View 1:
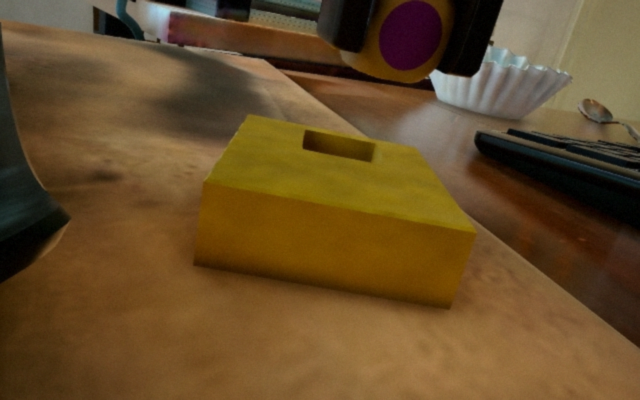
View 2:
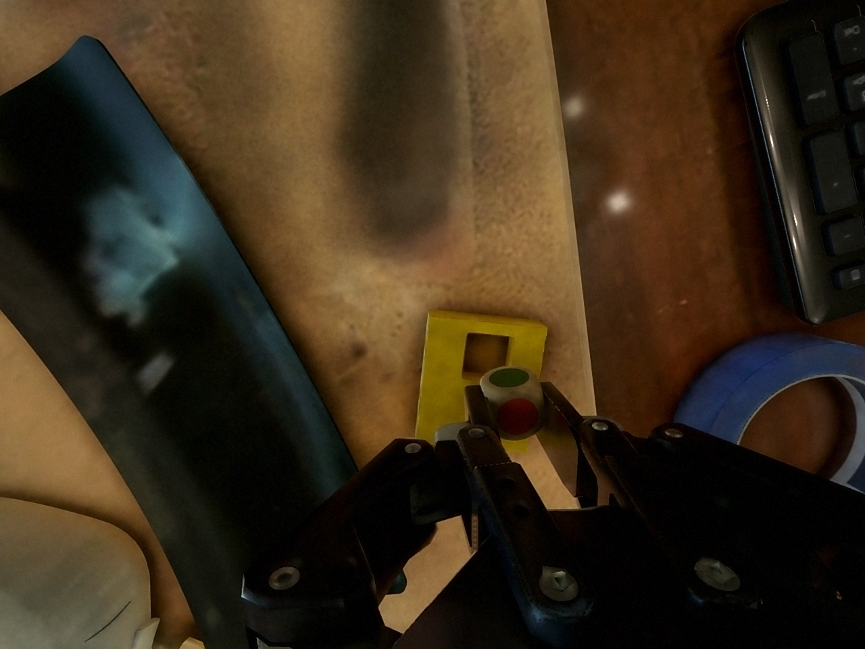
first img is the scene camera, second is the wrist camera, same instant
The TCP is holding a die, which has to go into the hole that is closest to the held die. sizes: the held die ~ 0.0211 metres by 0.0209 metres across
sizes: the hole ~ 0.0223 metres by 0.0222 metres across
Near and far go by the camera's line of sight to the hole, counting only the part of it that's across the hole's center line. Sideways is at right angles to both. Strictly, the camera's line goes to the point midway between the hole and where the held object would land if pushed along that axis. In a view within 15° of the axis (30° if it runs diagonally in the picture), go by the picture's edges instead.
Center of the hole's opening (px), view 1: [342, 146]
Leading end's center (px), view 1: [381, 69]
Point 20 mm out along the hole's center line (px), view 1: [358, 73]
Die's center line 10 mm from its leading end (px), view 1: [393, 28]
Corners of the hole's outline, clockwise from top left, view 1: [304, 129], [376, 143], [386, 165], [301, 149]
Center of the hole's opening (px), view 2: [488, 358]
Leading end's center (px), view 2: [505, 388]
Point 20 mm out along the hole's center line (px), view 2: [495, 371]
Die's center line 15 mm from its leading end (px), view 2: [513, 407]
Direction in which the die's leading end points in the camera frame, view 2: [-0.03, -0.33, 0.94]
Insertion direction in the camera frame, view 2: [-0.02, -0.19, 0.98]
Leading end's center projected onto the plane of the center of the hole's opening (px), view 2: [496, 371]
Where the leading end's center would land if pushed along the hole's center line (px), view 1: [360, 155]
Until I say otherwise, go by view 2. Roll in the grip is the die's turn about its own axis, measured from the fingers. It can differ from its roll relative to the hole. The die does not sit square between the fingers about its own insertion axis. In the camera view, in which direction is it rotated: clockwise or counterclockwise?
Counterclockwise
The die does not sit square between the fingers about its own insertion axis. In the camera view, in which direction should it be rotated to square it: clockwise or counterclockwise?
Clockwise
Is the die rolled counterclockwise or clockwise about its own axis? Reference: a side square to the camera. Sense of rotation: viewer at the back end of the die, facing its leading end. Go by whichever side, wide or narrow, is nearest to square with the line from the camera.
Clockwise
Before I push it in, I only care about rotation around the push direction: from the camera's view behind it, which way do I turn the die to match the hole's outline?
Clockwise
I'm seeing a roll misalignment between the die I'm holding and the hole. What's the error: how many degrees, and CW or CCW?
15° CCW
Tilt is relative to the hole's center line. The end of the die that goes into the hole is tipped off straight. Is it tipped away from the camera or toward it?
toward
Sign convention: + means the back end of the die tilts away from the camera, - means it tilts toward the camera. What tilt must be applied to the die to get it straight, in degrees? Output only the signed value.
-7
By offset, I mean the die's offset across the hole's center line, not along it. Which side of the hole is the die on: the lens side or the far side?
the far side
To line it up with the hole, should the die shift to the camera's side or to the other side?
the camera's side
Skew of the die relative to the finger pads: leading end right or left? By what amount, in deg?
0°
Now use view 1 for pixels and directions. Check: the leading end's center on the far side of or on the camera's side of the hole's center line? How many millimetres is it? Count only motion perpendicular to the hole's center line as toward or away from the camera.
5.3 mm to the camera's side
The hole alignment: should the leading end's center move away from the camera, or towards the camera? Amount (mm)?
5.3 mm away
